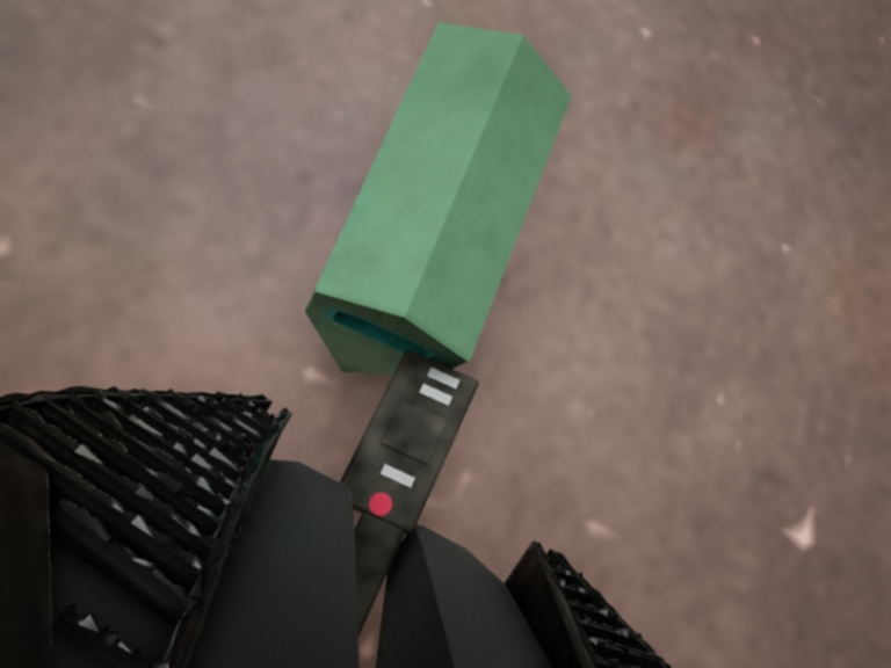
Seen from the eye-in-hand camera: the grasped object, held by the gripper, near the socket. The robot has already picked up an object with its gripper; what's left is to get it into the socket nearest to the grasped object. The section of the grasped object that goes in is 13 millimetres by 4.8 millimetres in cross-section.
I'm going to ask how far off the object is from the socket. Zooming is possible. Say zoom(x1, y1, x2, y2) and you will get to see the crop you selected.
zoom(250, 250, 630, 630)
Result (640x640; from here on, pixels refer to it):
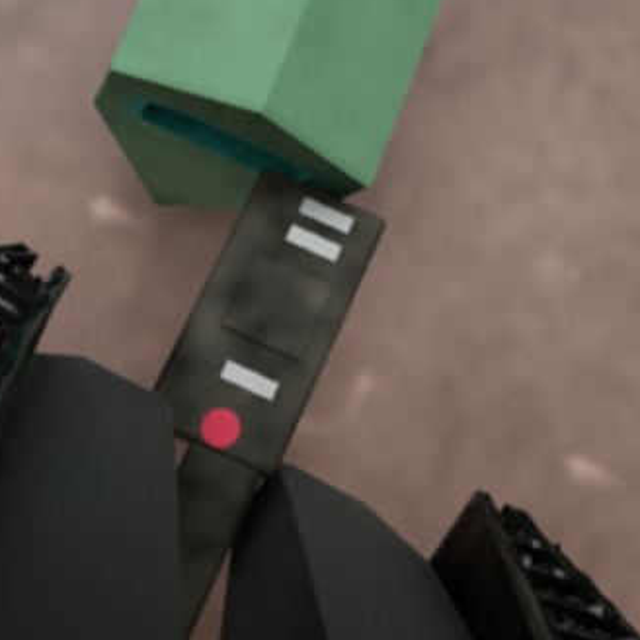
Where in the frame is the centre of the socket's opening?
(225, 144)
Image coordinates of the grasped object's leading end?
(324, 198)
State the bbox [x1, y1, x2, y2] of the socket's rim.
[139, 102, 309, 185]
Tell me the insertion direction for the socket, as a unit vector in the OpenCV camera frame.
[0.36, -0.89, 0.28]
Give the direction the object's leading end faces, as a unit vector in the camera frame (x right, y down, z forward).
[0.40, -0.83, 0.38]
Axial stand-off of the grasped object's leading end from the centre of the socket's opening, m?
0.0007 m
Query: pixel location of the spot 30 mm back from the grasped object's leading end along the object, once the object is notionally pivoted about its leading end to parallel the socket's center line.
(204, 503)
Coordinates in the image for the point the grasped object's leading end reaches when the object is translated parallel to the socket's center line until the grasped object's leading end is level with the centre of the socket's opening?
(327, 191)
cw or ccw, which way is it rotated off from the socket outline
ccw
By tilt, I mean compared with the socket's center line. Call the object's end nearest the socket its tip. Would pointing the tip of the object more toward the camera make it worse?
No
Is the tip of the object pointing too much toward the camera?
No
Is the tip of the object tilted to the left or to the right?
The tip is tilted to the right.
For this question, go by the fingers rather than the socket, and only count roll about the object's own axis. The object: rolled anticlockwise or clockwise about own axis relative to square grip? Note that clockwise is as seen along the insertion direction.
Anticlockwise
